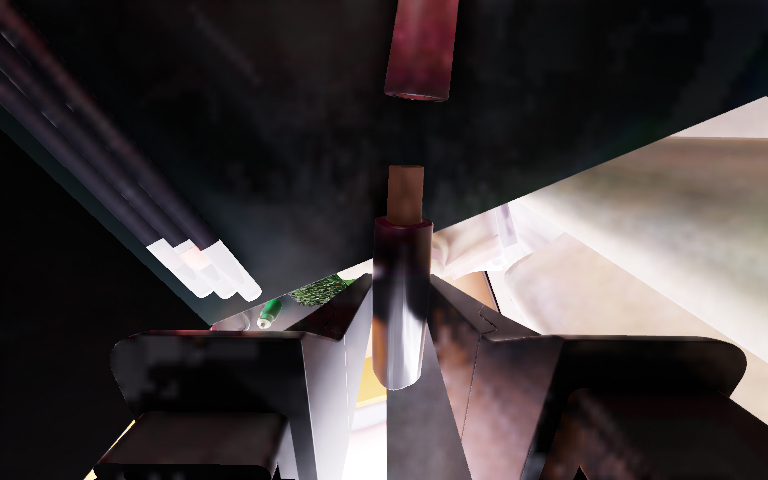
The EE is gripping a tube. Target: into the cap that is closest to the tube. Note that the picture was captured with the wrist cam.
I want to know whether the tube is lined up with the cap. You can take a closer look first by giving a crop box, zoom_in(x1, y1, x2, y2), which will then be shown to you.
zoom_in(300, 70, 520, 290)
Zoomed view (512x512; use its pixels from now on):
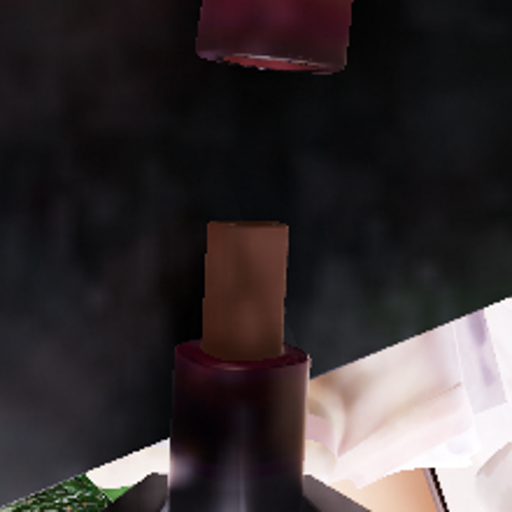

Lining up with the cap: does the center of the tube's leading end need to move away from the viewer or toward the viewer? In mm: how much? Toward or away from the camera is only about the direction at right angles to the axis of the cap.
Can't tell exactly from this view: probably between 10 mm toward and 4 mm away. A closer look or another angle would help.

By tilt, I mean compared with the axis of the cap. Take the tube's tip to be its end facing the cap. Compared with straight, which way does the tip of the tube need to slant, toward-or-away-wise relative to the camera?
Toward the camera

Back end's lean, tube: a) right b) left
a

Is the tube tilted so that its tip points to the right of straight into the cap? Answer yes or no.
no
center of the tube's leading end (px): [247, 222]
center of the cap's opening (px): [269, 63]
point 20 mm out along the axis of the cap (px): [246, 223]
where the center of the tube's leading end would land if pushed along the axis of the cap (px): [270, 64]
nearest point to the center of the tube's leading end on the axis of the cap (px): [246, 222]
